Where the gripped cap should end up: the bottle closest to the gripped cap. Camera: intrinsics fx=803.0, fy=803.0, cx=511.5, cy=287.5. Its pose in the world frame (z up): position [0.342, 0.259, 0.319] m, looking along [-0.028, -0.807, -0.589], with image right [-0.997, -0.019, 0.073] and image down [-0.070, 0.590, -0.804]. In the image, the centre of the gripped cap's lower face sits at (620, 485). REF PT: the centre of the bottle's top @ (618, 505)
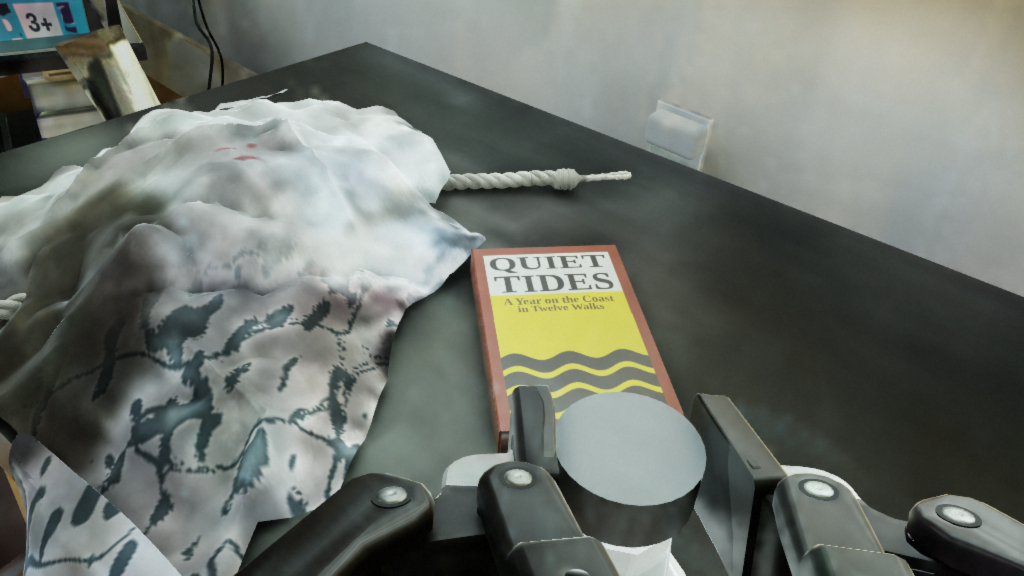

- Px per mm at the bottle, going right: 4.8
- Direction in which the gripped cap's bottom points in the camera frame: [-0.06, 0.81, 0.58]
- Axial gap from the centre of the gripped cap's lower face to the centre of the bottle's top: 10.2 mm
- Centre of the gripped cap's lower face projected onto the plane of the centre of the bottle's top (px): (613, 517)
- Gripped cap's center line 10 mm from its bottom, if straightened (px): (628, 451)
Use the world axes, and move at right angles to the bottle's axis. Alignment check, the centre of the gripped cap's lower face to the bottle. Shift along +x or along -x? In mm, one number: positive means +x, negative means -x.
-1.4
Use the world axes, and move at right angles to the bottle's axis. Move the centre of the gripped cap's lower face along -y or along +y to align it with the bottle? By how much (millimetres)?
-y, 3.3 mm
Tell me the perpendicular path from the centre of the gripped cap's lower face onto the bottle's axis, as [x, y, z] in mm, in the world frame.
[-1.4, -3.3, 0.0]
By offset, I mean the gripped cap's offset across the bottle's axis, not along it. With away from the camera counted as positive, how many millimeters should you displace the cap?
3.6 mm
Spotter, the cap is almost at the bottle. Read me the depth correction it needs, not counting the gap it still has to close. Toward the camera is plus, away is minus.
-3.6 mm
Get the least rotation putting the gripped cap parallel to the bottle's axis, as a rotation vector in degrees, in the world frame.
[-1, -1, 0]
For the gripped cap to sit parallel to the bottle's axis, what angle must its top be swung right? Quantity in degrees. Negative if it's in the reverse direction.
0.8
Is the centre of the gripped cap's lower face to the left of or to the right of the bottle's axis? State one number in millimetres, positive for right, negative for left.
-0.4
